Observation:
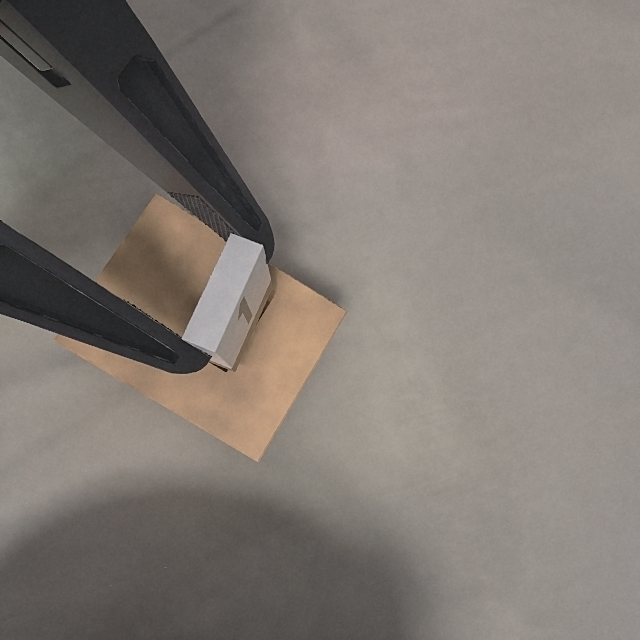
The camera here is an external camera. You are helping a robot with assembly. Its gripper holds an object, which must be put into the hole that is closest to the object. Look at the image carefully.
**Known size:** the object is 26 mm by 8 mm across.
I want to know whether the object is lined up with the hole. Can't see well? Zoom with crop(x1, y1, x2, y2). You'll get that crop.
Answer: crop(170, 180, 360, 370)
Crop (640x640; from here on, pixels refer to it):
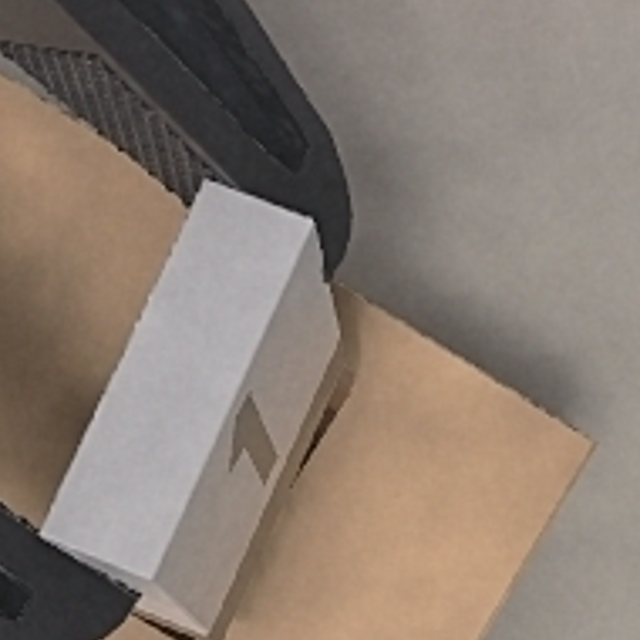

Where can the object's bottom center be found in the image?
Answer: [242, 487]

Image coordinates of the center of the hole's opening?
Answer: [228, 482]

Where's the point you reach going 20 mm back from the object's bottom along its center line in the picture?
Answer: [210, 429]

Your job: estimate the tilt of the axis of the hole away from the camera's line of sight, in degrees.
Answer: 7°

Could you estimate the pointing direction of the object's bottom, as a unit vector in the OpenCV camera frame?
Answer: [-0.02, 0.22, 0.98]

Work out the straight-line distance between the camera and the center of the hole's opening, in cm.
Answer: 16.3 cm

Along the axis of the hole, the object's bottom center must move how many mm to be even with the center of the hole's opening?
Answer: Unclear from nearly end-on: probably 0 to 16 mm. A look from the side would help.

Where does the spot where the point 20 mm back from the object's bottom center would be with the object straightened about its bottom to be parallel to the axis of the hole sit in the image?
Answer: [246, 453]

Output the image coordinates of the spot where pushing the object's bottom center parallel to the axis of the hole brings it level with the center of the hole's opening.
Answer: [241, 495]

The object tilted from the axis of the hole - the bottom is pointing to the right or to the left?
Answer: Right

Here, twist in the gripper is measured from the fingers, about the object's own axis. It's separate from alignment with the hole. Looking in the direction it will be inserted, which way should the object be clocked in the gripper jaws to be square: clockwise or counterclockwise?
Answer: Clockwise

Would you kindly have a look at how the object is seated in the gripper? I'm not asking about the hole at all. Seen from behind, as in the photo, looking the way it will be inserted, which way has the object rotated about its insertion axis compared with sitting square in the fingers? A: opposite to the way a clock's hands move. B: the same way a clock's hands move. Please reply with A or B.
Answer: A

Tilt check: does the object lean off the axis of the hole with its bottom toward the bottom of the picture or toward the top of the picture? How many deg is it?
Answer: Down, 5°

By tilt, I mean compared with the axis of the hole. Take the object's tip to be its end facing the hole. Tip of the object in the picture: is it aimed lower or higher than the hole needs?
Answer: lower

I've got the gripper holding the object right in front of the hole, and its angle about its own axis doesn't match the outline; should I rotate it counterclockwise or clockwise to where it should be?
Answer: Rotate it 8° clockwise.

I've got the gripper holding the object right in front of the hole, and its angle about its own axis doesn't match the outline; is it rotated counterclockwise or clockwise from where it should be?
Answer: It's rotated 8° counterclockwise from where it should be.

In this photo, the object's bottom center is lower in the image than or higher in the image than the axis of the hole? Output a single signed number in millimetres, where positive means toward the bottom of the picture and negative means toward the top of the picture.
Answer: 1.1

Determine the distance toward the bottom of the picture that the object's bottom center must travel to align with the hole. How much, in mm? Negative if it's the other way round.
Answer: -1.1

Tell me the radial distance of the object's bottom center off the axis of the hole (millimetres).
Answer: 1.6 mm
